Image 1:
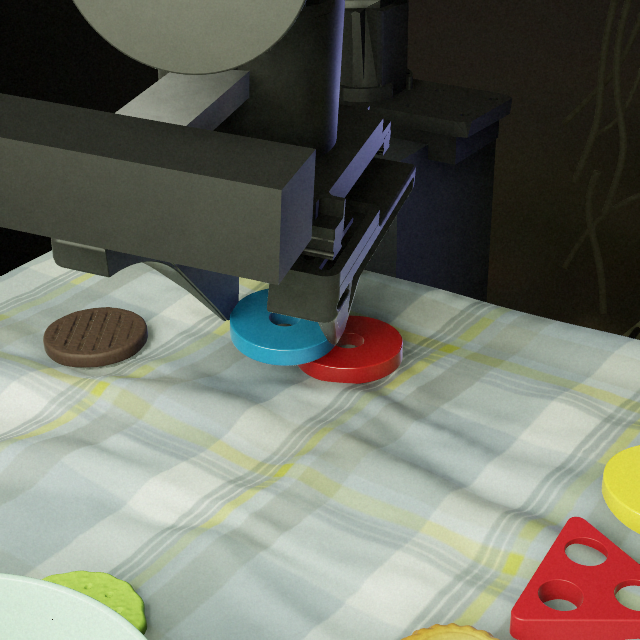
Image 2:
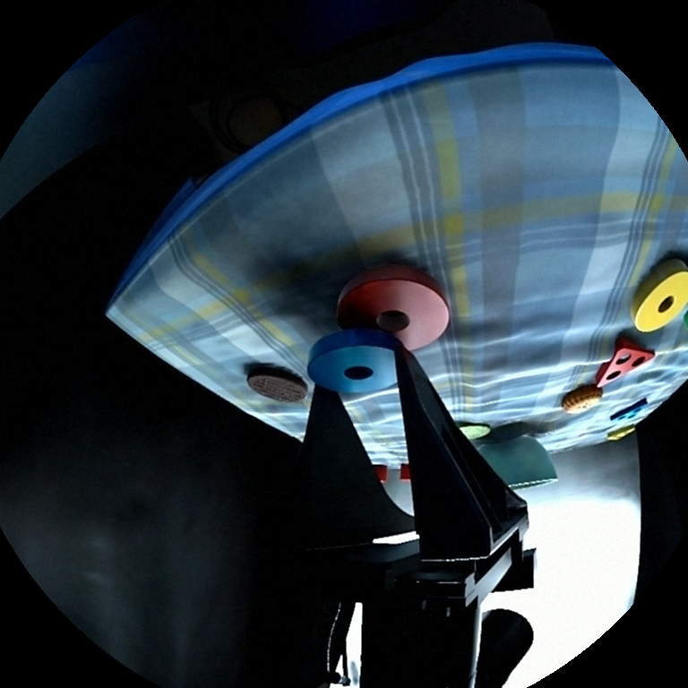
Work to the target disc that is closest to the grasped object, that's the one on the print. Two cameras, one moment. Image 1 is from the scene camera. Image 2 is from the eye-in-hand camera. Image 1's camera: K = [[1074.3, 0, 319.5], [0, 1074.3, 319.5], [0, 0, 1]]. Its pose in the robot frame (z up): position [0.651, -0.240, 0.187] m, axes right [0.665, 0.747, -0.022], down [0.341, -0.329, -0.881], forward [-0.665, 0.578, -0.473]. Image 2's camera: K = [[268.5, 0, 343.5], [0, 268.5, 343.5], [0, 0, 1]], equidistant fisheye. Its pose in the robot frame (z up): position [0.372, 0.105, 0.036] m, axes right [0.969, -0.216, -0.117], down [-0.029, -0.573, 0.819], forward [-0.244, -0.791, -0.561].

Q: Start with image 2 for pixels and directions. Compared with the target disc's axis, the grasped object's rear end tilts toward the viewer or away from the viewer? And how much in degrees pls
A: 1° away
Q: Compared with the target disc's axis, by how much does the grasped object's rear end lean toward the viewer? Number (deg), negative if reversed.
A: -1
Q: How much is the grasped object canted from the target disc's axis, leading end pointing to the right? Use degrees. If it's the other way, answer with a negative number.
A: -8
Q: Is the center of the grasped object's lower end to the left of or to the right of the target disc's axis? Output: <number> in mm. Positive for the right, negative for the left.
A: -14.2
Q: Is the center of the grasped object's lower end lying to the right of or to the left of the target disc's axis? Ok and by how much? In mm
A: 14.2 mm left
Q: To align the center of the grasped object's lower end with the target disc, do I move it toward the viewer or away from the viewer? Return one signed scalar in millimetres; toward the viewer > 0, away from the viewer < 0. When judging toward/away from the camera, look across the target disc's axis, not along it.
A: +22.4
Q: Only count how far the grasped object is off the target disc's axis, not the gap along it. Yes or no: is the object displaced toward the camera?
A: No
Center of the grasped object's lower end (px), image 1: (284,333)
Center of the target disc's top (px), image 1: (348,340)
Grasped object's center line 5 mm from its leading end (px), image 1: (284,323)
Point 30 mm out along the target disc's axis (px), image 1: (347,275)
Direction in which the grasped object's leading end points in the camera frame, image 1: [-0.03, 0.81, 0.58]
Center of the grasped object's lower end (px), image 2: (357,357)
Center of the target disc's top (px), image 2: (393,321)
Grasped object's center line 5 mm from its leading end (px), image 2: (357,367)
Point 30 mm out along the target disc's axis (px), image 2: (391,390)
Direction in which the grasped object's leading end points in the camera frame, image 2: [-0.02, -0.83, 0.55]
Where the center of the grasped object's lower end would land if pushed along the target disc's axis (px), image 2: (358,350)
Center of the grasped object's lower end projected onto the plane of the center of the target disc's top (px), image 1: (284,341)
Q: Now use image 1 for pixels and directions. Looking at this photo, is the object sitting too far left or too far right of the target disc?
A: It's sitting too far left.
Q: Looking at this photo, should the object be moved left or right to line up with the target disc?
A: It should be moved right.
